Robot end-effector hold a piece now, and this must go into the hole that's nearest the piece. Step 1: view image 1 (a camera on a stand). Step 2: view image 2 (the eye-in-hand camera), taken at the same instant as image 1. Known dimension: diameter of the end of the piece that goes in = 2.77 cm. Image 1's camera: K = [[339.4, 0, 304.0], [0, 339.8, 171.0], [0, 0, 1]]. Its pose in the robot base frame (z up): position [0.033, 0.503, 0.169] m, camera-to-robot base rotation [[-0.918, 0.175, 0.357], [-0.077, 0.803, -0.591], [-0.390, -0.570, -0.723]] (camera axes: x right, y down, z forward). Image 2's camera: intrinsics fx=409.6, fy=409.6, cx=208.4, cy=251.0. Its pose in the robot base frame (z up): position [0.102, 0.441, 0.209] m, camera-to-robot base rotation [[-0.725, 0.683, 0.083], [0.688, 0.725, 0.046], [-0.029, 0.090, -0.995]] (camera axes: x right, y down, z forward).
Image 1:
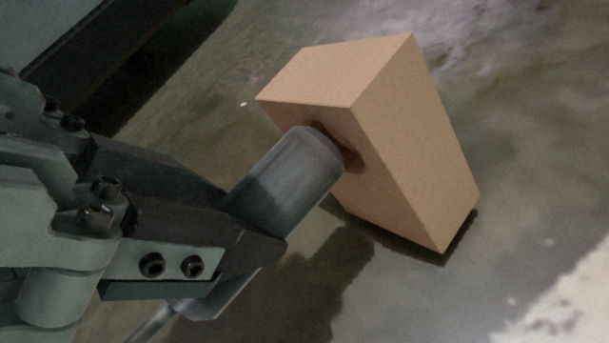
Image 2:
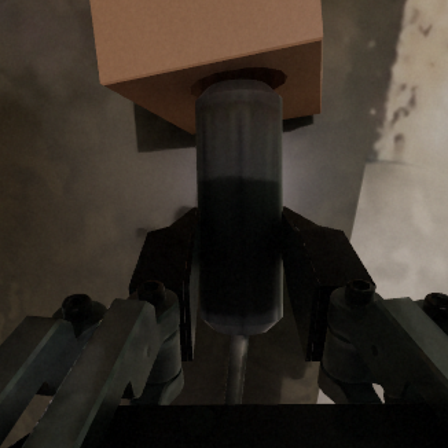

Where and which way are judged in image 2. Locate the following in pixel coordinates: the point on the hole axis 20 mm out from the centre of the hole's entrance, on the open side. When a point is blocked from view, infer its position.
(243, 147)
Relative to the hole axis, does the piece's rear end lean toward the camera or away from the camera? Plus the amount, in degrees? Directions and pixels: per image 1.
5° away
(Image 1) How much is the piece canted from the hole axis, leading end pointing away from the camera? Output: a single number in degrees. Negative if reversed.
-5
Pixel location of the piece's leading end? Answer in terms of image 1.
(324, 144)
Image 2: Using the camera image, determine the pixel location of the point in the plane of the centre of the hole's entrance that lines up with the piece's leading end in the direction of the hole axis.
(238, 80)
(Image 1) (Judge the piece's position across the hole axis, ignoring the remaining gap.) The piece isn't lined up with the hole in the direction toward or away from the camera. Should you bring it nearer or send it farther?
Farther
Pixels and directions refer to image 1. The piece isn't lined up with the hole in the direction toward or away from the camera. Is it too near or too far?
Too near
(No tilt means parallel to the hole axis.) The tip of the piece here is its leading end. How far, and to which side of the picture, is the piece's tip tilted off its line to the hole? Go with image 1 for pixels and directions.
4° to the right
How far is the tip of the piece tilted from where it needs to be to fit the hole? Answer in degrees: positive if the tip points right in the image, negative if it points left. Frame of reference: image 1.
+4°
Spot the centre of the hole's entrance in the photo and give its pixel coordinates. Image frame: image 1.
(332, 148)
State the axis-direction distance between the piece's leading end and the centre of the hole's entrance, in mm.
2.2
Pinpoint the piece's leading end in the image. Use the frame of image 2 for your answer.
(238, 88)
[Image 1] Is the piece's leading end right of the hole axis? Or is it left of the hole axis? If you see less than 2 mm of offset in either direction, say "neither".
left
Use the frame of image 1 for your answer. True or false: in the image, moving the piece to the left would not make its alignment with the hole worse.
False
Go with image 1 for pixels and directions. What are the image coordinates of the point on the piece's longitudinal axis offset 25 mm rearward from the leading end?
(280, 190)
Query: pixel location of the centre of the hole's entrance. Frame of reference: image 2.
(237, 85)
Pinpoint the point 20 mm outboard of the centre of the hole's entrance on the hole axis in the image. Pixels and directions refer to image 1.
(301, 185)
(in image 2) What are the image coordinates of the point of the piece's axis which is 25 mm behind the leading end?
(238, 168)
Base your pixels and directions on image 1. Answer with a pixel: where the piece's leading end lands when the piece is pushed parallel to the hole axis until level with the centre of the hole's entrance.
(328, 140)
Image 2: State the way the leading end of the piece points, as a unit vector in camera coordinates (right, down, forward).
[0.00, -0.99, -0.11]
